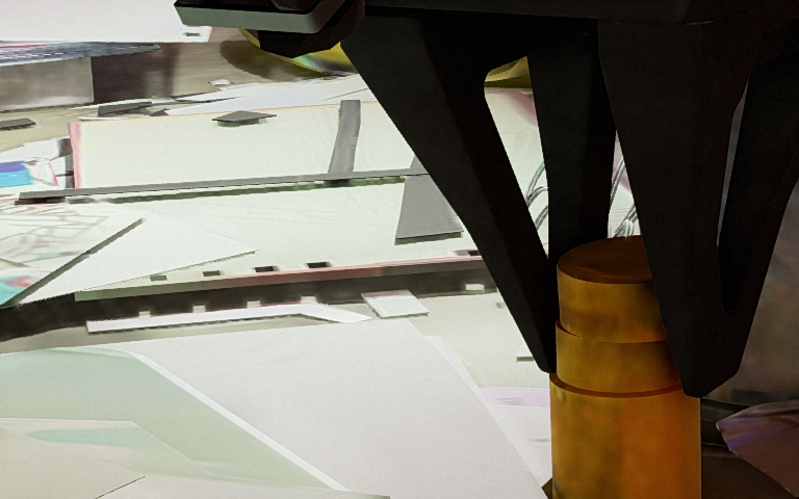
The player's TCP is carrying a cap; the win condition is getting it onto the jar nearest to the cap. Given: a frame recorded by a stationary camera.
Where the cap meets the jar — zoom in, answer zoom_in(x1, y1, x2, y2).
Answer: zoom_in(479, 150, 799, 470)
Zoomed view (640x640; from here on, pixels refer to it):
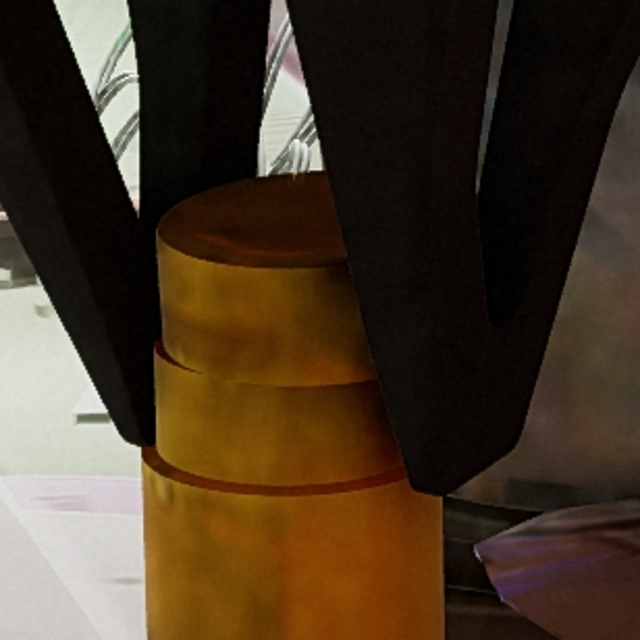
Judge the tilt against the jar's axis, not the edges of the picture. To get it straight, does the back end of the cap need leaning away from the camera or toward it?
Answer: Away from the camera
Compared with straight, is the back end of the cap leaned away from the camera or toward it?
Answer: Toward the camera
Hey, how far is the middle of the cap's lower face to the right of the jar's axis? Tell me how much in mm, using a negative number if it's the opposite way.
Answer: 3
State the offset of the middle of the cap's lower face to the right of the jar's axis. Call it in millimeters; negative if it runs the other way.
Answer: 3
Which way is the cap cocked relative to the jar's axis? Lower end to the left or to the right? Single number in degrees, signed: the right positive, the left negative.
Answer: 2
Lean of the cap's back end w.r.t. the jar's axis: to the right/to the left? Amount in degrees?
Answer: 2° left
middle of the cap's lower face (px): [320, 331]
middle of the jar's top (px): [288, 342]
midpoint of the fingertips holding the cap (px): [317, 449]
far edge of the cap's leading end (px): [318, 280]
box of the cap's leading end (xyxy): [163, 280, 478, 385]
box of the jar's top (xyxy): [153, 304, 424, 381]
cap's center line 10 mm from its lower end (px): [313, 226]
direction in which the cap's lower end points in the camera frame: [0.09, 0.95, 0.30]
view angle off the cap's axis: 71°
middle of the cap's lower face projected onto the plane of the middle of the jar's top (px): [320, 344]
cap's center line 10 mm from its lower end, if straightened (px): [318, 224]
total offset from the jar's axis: 3 mm
